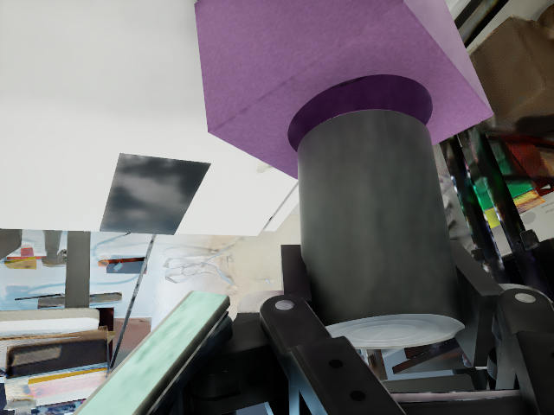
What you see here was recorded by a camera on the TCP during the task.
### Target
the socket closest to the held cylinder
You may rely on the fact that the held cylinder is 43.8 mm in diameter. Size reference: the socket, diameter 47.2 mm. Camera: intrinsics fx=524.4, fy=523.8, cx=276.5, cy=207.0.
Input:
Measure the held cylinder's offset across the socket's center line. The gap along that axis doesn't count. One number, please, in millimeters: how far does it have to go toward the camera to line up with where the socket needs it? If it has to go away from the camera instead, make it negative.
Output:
+5.7 mm

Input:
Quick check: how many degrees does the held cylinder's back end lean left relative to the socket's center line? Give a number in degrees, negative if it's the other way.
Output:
+7.0

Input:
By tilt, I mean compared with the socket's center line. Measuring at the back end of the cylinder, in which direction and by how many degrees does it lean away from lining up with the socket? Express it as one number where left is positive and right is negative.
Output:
+7.0°

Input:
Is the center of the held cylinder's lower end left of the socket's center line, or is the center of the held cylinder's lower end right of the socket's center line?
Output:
Left

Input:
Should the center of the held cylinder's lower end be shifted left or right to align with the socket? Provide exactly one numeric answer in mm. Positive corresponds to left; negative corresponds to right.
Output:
-1.0

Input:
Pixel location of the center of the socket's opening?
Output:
(359, 125)

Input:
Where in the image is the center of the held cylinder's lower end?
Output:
(362, 147)

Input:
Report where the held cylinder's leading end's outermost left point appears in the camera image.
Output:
(299, 159)

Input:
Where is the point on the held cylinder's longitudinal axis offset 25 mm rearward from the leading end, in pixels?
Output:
(370, 215)

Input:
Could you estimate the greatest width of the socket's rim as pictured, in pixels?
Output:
149 px

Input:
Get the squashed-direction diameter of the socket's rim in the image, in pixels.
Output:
82 px

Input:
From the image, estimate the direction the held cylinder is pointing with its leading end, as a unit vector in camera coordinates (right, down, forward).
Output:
[-0.03, -0.89, 0.45]

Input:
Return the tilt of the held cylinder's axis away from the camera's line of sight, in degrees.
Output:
57.7°

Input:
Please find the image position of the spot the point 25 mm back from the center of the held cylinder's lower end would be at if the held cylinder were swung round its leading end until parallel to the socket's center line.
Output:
(380, 213)

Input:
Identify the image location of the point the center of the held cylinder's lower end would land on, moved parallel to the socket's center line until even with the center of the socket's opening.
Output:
(359, 135)

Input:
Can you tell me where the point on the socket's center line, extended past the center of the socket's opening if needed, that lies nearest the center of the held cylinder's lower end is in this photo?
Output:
(363, 138)

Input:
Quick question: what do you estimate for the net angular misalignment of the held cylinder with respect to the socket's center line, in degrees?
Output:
7.1°
